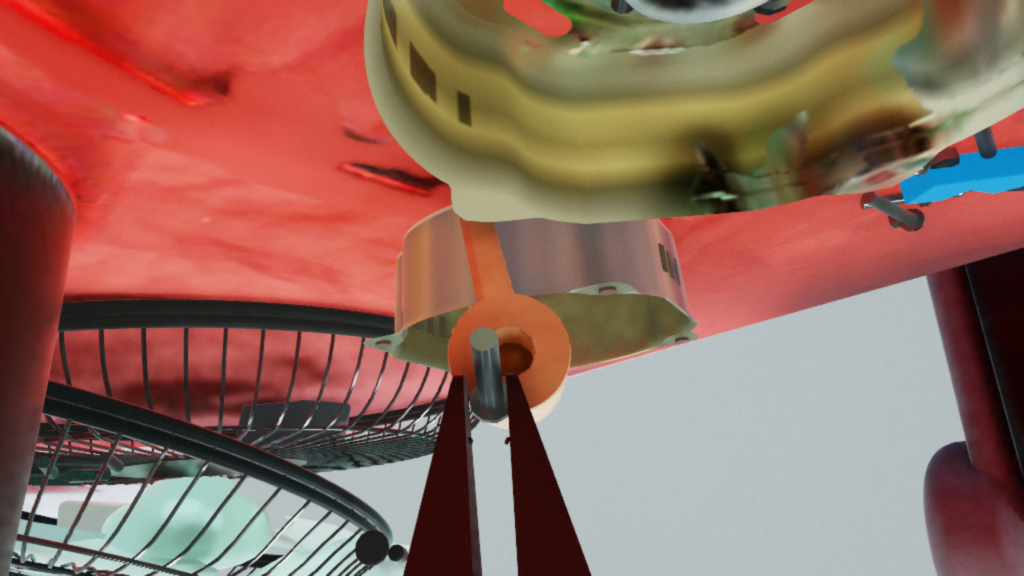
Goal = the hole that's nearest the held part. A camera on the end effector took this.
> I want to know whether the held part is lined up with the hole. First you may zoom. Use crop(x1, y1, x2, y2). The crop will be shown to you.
crop(320, 236, 660, 576)
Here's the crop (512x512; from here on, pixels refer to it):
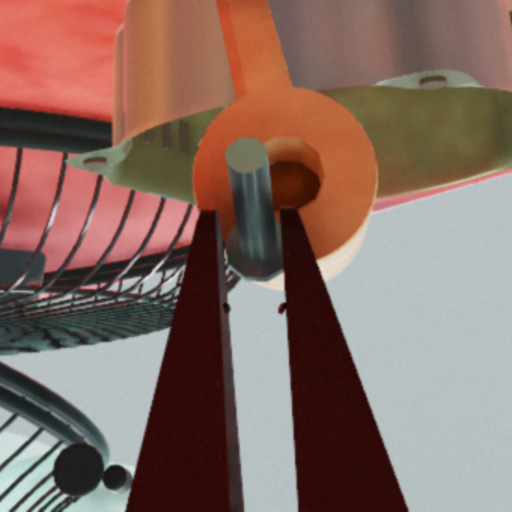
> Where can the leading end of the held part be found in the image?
x=260, y=258
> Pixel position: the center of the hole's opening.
x=284, y=173
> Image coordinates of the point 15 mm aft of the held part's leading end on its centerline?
x=248, y=173
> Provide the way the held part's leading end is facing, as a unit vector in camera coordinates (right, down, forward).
[0.04, 0.60, 0.80]
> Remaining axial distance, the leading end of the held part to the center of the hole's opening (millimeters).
Can't tell exactly when looking along the axis: roughly 4 to 16 mm. A side view would help.
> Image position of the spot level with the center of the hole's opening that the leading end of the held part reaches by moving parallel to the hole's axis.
x=265, y=271
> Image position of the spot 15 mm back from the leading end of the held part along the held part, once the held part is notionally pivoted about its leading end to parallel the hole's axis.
x=250, y=230
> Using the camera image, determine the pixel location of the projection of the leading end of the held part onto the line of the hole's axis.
x=282, y=151
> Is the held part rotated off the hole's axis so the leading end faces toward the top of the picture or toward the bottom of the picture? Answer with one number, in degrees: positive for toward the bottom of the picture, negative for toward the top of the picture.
18
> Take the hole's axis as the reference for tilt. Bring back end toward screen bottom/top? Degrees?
Toward screen bottom, 18°
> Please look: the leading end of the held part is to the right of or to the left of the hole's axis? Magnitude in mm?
Left, 2.0 mm
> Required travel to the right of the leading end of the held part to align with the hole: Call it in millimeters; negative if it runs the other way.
2.0
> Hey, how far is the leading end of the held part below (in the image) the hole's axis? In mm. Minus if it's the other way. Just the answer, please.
10.1
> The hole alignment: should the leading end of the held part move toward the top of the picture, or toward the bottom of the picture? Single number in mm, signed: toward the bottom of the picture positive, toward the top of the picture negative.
-10.1
